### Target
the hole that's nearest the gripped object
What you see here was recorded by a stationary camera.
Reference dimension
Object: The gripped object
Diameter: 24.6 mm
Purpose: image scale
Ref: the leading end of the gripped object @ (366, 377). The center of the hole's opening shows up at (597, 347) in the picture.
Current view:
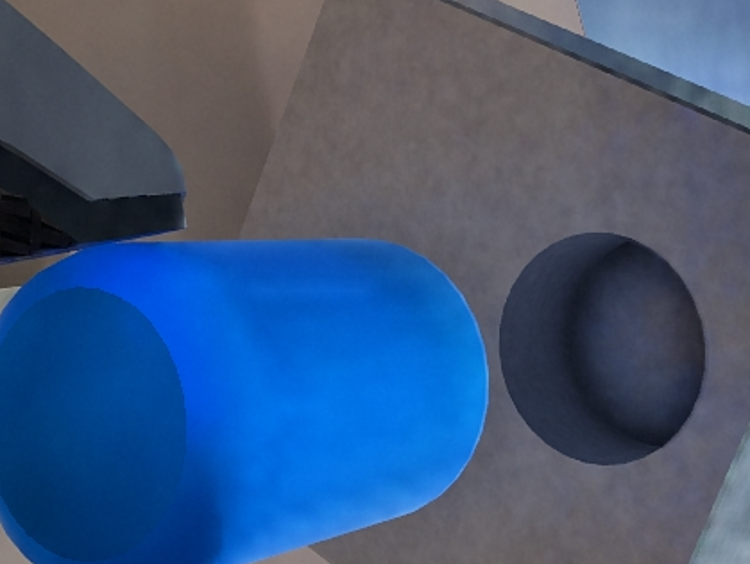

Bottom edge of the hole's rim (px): (613, 465)
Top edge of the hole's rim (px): (582, 233)
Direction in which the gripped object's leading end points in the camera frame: [0.49, 0.07, 0.87]
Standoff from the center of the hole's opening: 0.0379 m
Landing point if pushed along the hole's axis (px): (570, 353)
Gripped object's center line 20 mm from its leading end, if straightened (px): (212, 395)

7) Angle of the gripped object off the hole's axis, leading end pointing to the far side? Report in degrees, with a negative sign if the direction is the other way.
4

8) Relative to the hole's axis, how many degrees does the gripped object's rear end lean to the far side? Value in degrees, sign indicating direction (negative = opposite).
-4

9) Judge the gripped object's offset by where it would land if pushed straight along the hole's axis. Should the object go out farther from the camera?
No

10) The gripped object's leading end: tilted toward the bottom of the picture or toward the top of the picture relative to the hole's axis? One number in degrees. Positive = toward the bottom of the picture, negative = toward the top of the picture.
-1
